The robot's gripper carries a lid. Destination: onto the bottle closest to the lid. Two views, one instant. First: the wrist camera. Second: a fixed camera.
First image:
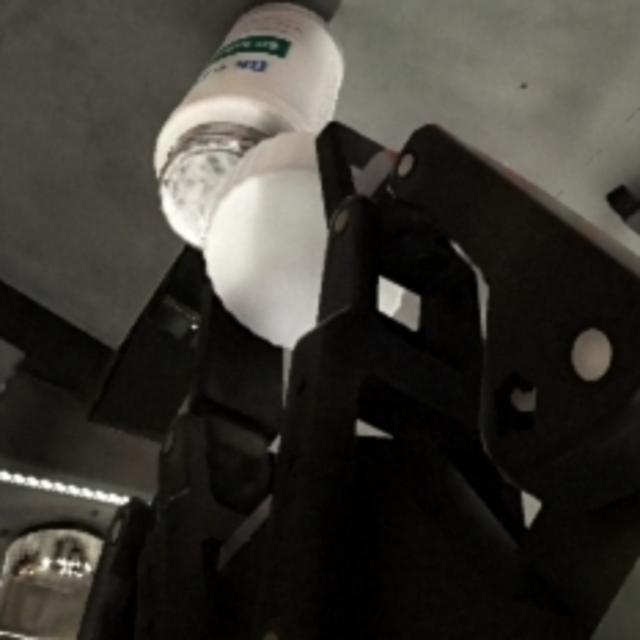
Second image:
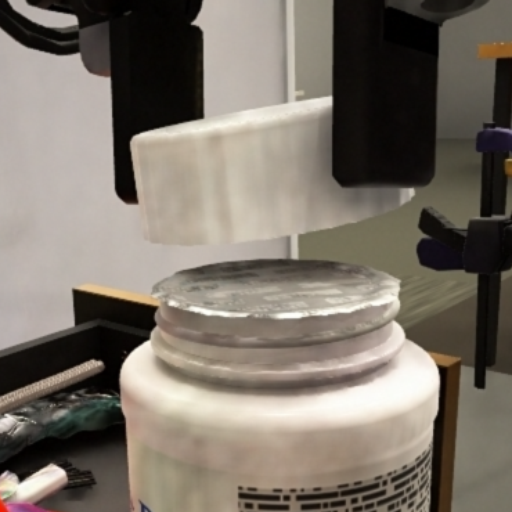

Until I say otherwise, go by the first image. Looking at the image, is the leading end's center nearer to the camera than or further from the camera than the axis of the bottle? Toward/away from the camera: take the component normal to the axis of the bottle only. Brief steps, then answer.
The first image: leading end at (312, 219), bottle at (222, 201)
The second image: leading end at (274, 214), bottle at (274, 281)
Let g be the gap along the axis, d the offset away from the first image's camera, and s the offset to the right in the first image
s ≈ 25.3 mm
In the first image it looks -5.6 mm out along the axis: 0.64 g + 0.77 d - 0.08 s = -5.6
In the second image it looks 12.9 mm out along the axis: 0.97 g - 0.09 d + 0.23 s = 12.9
Solving: g = 6.4 mm, d = -9.9 mm
Answer: Nearer
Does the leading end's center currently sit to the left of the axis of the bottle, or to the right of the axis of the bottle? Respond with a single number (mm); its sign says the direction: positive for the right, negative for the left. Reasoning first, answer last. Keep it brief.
Leading end at (312, 219), bottle at (222, 201)
Gap along the axis ≈ 6.4 mm
Pushed straight on, it lands at (316, 205)
Its miss has a component of 89.5 px to the right
Scale that way ≈ 3.53 px/mm
Offset = 89.5 / 3.53 = 25.4 mm
Answer: 25.4
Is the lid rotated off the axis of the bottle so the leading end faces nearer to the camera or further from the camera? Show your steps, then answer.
Leading end at (312, 219)
10 mm back along its center line: (307, 241)
If it were straight, that would be at (307, 245)
The difference has a component of 3.8 px nearer to the camera
At about 3.2 px/mm, that's 3.8 / 3.2 = 1.2 mm
Its back end leans asin(1.2 / 10) = 7° that way, so its leading end points further from the camera
Answer: Further
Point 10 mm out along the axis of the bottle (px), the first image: (212, 224)
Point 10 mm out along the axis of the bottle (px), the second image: (273, 221)
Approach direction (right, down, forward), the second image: [0.06, 0.95, 0.29]
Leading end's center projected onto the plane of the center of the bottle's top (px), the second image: (274, 247)
